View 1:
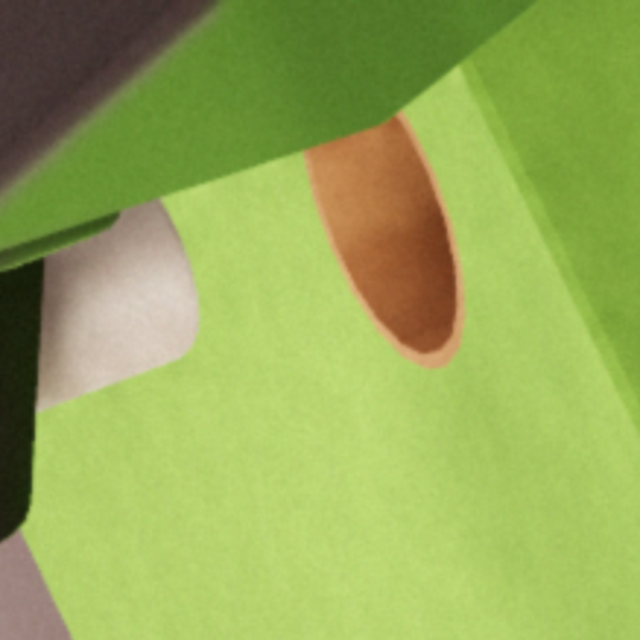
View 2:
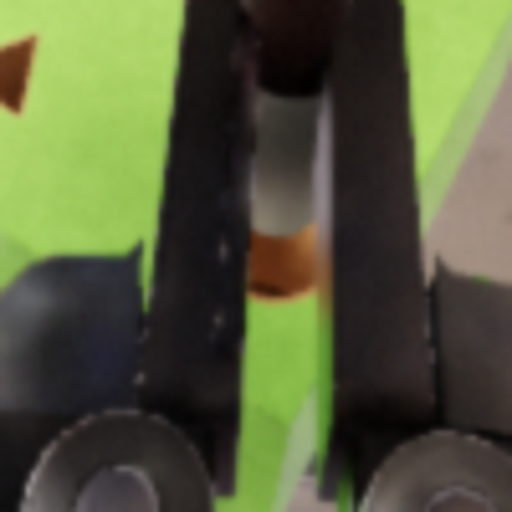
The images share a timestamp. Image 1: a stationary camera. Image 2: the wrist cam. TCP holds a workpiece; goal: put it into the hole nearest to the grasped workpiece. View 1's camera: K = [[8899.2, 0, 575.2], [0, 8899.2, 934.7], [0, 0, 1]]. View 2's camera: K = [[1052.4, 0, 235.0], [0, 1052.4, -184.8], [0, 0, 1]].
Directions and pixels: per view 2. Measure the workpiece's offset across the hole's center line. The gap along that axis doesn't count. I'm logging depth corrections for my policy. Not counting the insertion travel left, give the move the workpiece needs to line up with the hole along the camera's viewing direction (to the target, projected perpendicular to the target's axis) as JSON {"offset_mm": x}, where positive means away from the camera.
{"offset_mm": 3}

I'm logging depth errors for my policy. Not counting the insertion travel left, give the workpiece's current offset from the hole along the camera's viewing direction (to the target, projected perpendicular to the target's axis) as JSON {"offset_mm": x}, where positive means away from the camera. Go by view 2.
{"offset_mm": -3}

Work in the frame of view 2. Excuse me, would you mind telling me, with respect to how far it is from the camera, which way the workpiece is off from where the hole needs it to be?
Too near the camera
